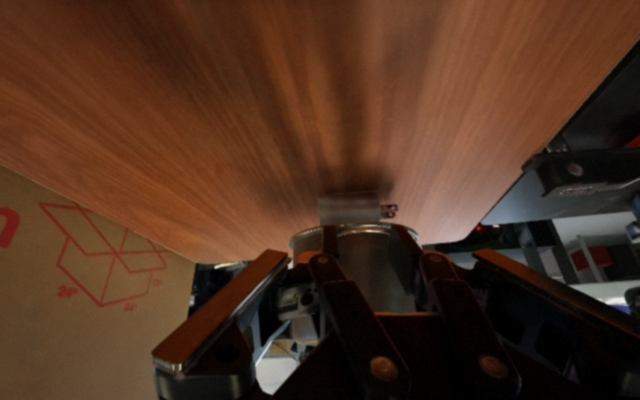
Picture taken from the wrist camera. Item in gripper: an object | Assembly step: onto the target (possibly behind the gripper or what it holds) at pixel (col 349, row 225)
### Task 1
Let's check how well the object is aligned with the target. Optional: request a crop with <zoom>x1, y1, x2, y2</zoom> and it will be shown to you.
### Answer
<zoom>250, 120, 450, 320</zoom>
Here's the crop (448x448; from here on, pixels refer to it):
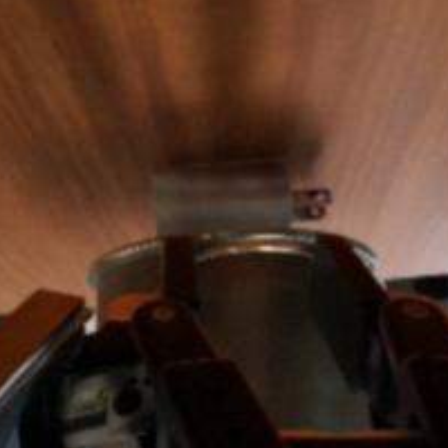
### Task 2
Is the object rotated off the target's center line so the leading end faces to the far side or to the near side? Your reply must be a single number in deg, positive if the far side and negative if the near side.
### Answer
-4
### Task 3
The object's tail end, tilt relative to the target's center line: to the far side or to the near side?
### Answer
far side
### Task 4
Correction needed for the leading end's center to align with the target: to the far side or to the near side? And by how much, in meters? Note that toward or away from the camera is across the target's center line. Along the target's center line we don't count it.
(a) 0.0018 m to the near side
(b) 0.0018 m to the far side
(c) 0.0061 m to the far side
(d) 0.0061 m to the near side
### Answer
c
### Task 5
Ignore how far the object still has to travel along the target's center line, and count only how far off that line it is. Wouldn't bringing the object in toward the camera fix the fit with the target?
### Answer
No
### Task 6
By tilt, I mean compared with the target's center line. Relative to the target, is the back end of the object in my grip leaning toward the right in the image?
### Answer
No
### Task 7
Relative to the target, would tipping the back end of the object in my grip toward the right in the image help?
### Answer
Yes
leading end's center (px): x=228, y=271
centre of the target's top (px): x=223, y=236
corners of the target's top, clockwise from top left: x=153, y=225, x=295, y=215, x=285, y=247, x=159, y=256
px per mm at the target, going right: 2.8
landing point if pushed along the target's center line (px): x=224, y=230
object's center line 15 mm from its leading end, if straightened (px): x=233, y=314
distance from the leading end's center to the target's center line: 0.0061 m
